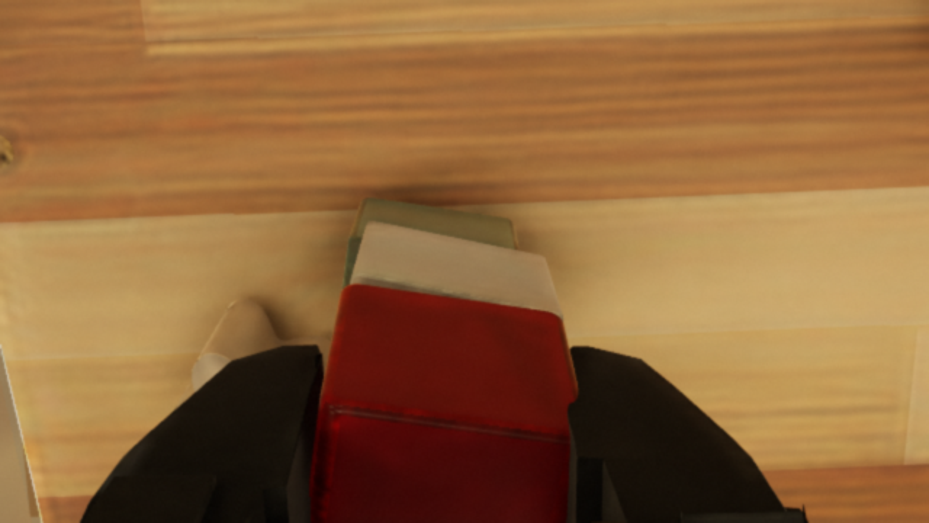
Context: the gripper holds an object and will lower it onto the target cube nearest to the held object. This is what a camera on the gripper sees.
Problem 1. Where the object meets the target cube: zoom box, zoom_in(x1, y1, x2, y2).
zoom_in(210, 93, 640, 523)
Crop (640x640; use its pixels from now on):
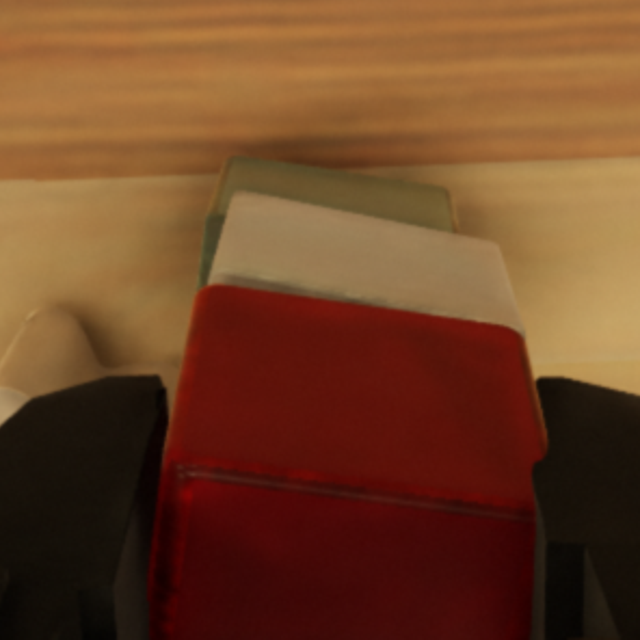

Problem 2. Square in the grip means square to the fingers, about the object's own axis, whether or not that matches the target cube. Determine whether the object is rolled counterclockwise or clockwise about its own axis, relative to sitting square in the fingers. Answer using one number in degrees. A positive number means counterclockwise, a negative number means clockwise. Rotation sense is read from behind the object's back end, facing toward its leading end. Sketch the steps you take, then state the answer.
Across its leading end, its midline runs from (180, 421) to (491, 463)
Square in the fingers, that would run from (179, 445) to (494, 439)
So it's rolled about 10° clockwise
Final answer: -10

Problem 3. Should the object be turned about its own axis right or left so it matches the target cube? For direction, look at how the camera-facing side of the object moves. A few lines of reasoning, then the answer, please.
Across its leading end, its midline runs from (180, 421) to (491, 463)
Matched to the target cube, that would run from (181, 415) to (489, 469)
So it's rolled about 3° left
Final answer: Right

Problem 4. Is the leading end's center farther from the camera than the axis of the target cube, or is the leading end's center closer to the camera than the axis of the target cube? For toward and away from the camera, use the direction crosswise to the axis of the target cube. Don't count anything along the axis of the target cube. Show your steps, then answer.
Leading end at (337, 442), target cube at (338, 441)
Gap along the axis ≈ 4.3 mm
Pushed straight on, it lands at (337, 423)
Its miss has a component of 17.9 px closer to the camera
Scale that way ≈ 9.66 px/mm
Offset = 17.9 / 9.66 = 1.9 mm
Final answer: Closer

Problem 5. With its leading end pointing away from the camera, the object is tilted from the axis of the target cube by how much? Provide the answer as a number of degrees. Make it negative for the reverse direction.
-8

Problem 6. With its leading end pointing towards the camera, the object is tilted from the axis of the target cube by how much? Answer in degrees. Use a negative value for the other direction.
+8

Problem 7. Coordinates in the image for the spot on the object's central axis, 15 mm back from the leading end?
(335, 541)

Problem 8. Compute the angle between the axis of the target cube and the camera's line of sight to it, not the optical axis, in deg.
25

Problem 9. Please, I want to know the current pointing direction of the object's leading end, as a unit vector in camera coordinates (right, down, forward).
[-0.01, -0.43, 0.90]

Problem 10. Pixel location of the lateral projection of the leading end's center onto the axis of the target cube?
(337, 461)
